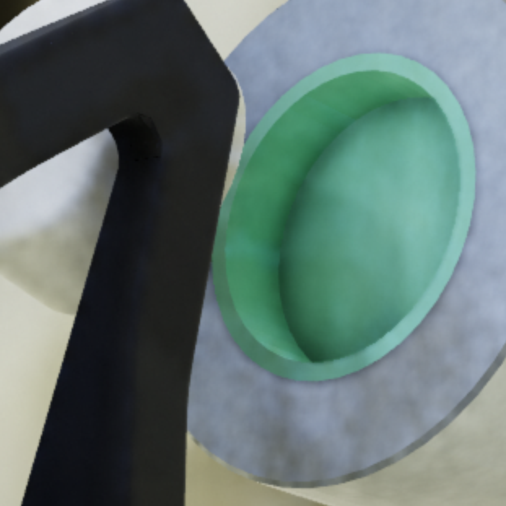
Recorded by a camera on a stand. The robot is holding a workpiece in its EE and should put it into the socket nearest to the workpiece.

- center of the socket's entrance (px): (339, 214)
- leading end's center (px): (131, 181)
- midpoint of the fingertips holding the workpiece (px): (83, 55)
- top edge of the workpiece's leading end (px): (210, 55)
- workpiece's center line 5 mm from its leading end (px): (98, 157)
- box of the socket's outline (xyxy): [225, 70, 460, 362]
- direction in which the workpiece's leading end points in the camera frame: [0.60, 0.49, 0.63]
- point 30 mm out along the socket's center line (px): (146, 126)
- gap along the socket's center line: 25.4 mm
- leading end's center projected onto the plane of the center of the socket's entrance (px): (294, 251)
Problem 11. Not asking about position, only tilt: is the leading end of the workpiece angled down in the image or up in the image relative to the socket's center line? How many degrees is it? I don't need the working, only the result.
down, 9.8°
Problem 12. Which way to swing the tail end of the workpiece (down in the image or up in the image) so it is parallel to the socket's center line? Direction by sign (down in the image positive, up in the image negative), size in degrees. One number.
+9.8
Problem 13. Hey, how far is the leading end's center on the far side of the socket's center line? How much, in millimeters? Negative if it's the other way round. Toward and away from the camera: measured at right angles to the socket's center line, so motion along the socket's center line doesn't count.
+3.9
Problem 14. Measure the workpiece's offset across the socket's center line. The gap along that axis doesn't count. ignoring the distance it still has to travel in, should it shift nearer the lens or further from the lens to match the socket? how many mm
nearer the lens, 3.9 mm
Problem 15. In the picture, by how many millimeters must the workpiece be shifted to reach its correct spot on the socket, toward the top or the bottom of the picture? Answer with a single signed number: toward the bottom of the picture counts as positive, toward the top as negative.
-5.6 mm
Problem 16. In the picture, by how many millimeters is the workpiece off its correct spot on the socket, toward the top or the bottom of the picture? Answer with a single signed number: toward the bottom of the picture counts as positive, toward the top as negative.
+5.6 mm
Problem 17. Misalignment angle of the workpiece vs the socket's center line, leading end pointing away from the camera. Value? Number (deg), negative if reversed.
-5.3
